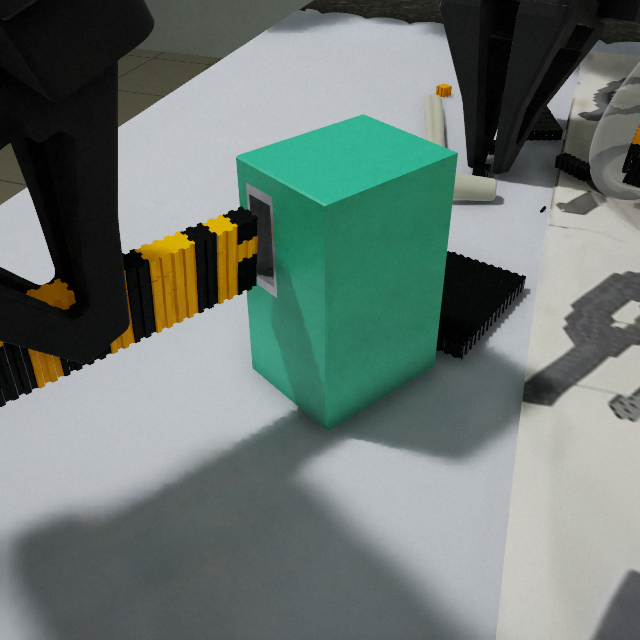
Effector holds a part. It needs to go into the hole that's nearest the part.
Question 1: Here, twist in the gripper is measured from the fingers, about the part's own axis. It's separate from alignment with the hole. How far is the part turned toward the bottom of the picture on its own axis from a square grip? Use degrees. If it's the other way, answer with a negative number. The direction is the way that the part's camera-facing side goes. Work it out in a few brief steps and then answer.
Across its leading end, its midline runs from (250, 279) to (251, 211)
Square in the fingers, that would run from (253, 281) to (247, 208)
So it's rolled about 8° toward the bottom of the picture
So: 8
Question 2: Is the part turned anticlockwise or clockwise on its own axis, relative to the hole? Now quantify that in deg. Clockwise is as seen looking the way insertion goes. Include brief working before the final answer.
Across its leading end, its midline runs from (250, 279) to (251, 211)
Matched to the hole, that would run from (253, 282) to (247, 208)
So it's rolled about 9° clockwise
So: clockwise, 9°
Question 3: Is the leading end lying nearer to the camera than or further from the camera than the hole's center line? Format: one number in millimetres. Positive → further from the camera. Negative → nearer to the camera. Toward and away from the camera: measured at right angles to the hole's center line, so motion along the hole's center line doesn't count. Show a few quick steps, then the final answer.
Leading end at (250, 246), hole at (261, 241)
Gap along the axis ≈ 3.8 mm
Pushed straight in, it lands at (262, 242)
Its miss has a component of 0.1 px nearer to the camera
Scale that way ≈ 1.79 px/mm
Offset = 0.1 / 1.79 = 0.1 mm
So: -0.1
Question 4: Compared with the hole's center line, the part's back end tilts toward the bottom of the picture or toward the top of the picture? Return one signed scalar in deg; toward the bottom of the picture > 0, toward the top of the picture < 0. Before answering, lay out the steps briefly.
Leading end at (250, 246)
50 mm back along its center line: (79, 320)
If it were straight, that would be at (78, 317)
The difference has a component of 3.2 px toward the bottom of the picture
At about 4.26 px/mm, that's 3.2 / 4.26 = 0.8 mm
Its back end leans asin(0.8 / 50) = 1° that way, so its leading end points toward the top of the picture
So: 1
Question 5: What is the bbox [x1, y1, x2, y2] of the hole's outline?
[248, 193, 274, 287]
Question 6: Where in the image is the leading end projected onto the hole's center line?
(250, 246)
